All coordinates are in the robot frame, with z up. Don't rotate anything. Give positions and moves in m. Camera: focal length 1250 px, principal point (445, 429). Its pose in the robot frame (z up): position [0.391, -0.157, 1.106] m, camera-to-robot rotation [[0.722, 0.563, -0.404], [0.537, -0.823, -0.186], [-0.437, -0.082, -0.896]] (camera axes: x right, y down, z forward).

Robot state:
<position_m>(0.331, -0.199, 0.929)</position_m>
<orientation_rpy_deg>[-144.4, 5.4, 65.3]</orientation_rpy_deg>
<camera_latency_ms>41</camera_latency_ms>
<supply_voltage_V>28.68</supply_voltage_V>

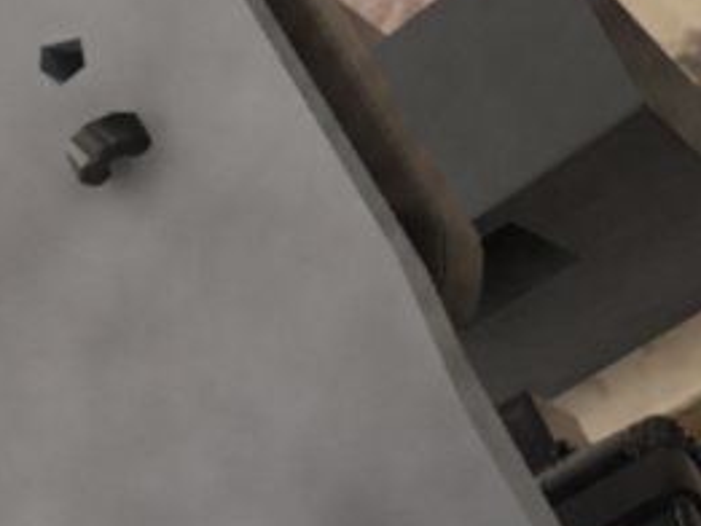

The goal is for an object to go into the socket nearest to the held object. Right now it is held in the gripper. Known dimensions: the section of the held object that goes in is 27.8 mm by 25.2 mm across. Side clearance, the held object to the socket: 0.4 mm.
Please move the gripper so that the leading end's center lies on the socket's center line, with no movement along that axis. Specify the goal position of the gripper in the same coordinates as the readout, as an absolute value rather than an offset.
(0.336, -0.190, 0.928)
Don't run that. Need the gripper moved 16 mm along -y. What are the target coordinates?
(0.331, -0.215, 0.929)
